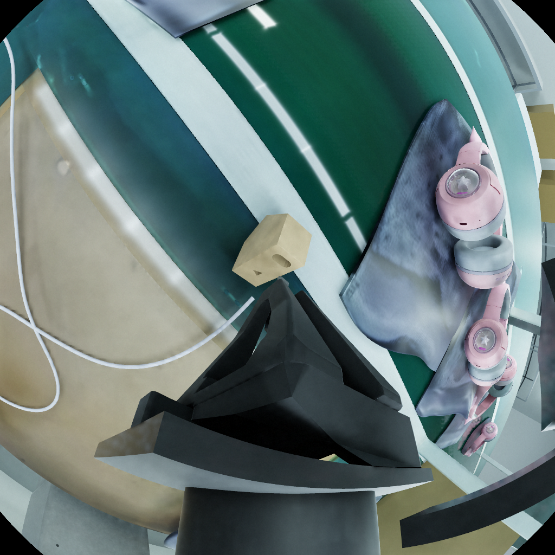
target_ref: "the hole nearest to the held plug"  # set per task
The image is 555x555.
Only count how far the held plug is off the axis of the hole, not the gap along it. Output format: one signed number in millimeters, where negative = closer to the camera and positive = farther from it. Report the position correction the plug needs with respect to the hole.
-3.7

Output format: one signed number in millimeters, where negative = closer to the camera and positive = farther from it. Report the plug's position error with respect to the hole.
3.7

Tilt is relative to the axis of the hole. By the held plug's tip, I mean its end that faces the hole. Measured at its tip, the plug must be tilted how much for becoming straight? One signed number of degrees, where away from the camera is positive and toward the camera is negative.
-6.8°

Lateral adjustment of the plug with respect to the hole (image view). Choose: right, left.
Left

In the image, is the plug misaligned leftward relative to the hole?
No

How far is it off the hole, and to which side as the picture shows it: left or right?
4.5 mm to the right
